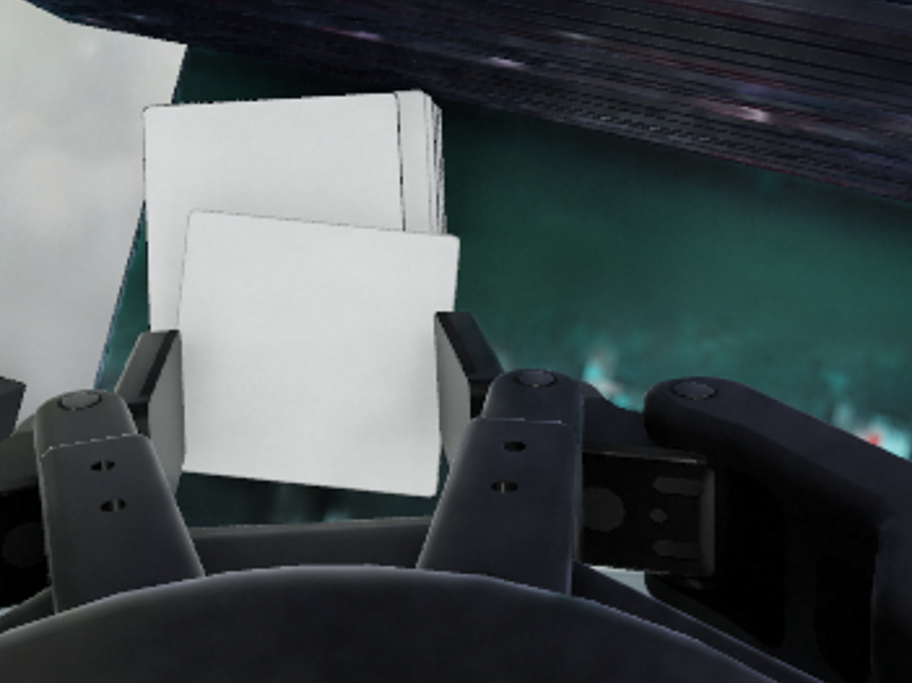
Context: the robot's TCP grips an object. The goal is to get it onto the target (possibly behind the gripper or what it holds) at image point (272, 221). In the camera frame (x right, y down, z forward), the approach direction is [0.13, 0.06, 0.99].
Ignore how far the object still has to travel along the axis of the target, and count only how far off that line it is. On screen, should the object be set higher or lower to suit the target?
higher
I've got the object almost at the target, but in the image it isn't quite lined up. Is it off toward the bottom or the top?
bottom
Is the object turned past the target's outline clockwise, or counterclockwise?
clockwise
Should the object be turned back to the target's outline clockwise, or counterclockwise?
counterclockwise
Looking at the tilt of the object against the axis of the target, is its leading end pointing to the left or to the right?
left
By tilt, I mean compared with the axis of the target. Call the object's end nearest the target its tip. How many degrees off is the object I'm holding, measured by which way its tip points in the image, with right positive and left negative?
-7.0°
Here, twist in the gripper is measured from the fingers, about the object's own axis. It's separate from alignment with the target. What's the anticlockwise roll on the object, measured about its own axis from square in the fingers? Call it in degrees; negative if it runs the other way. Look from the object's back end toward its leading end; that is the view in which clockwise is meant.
-8.5
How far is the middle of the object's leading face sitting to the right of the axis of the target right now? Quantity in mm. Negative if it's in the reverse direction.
7.7
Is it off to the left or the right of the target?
right
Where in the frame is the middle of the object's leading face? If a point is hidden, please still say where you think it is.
(311,350)
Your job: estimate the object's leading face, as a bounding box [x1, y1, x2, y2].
[162, 208, 459, 494]
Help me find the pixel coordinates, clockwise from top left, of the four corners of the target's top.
(140,104), (398,89), (411,344), (148,351)
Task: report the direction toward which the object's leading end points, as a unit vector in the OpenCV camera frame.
[0.00, 0.05, 1.00]
